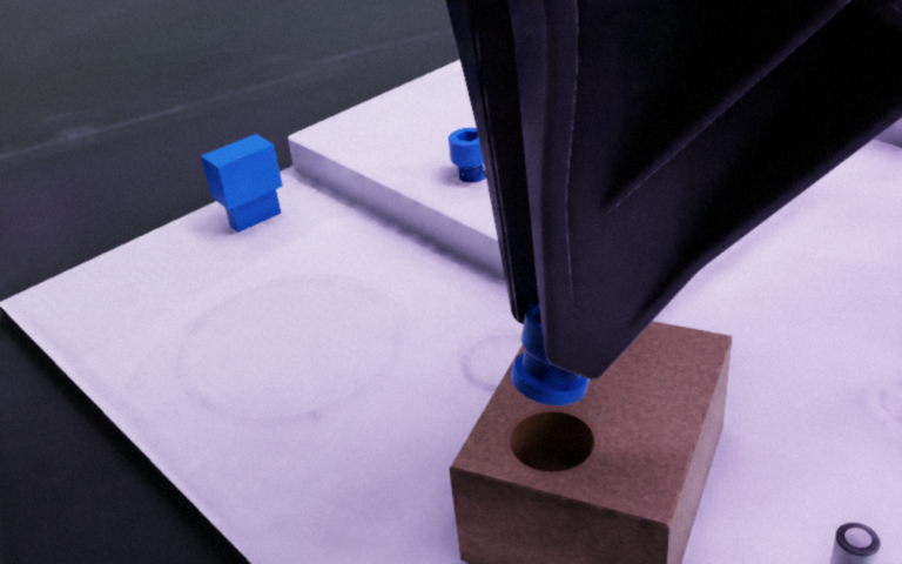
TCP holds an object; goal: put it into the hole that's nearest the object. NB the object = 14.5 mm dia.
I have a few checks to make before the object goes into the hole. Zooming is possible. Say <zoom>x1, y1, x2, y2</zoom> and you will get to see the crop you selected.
<zoom>480, 330, 680, 530</zoom>
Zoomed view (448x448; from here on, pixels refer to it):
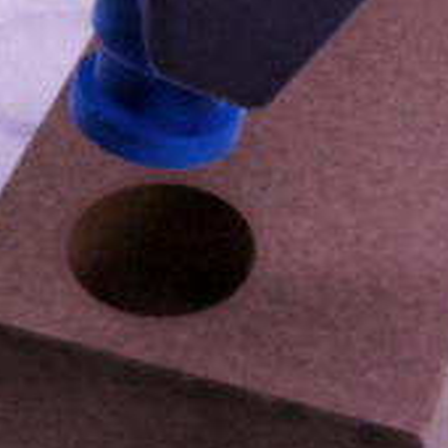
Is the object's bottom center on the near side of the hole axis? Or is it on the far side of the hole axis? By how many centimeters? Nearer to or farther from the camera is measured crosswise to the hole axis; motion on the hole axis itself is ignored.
Near side, 0.05 cm
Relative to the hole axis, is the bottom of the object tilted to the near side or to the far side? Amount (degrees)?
Near side, 6°
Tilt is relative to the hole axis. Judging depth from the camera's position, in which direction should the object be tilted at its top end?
Toward the camera's position
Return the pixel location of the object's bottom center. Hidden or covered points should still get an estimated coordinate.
(152, 120)
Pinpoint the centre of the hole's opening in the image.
(160, 247)
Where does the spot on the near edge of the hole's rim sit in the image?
(163, 317)
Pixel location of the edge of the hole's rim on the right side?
(255, 245)
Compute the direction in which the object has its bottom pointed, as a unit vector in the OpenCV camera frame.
[-0.12, 0.87, 0.49]
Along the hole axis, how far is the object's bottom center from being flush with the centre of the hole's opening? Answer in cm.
1.55 cm
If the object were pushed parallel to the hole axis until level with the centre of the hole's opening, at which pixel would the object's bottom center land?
(158, 251)
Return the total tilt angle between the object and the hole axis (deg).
13°
